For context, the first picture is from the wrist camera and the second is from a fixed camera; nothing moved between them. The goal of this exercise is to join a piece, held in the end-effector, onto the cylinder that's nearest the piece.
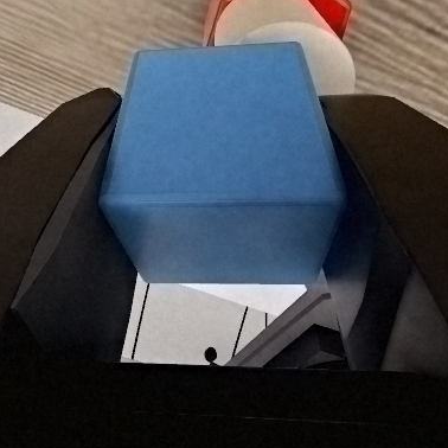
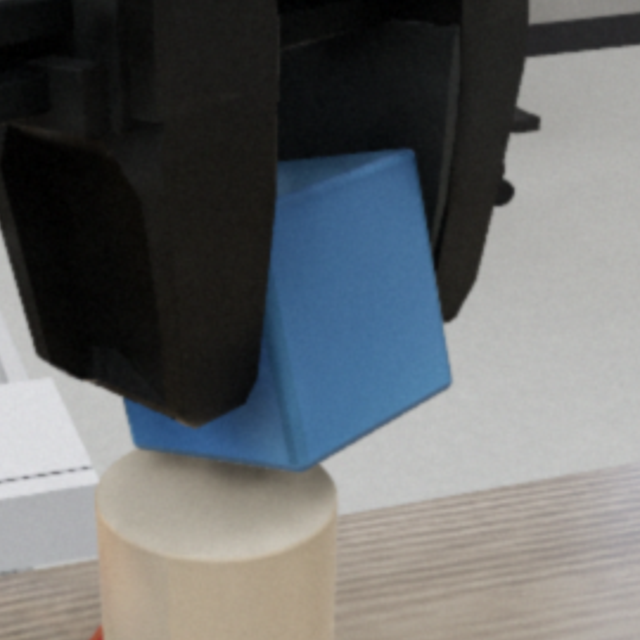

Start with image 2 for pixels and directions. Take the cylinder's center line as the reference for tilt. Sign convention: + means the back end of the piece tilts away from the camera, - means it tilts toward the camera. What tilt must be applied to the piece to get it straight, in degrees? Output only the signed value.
-10
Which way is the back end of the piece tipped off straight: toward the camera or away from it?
The back end is tipped away from the camera.
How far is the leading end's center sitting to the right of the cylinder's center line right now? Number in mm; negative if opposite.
+9.2
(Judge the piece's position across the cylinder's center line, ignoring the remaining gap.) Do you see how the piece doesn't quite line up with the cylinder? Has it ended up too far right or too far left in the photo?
It's ended up too far right.
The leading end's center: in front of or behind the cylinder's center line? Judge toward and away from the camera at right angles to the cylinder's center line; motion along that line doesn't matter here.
Behind
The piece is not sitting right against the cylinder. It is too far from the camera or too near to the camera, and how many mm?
Too far from the camera, by 9.6 mm.
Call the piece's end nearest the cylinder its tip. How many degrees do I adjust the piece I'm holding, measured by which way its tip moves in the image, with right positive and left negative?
-11°
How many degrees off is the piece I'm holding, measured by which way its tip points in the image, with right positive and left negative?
11°
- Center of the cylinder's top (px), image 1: (283, 89)
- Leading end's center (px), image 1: (219, 100)
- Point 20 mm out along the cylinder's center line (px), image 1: (304, 151)
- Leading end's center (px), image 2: (291, 419)
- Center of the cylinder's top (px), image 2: (214, 488)
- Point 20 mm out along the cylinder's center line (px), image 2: (212, 335)
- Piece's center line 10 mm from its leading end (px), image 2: (276, 342)
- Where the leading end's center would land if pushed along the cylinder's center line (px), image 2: (290, 449)
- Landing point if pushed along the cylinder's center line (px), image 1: (219, 89)
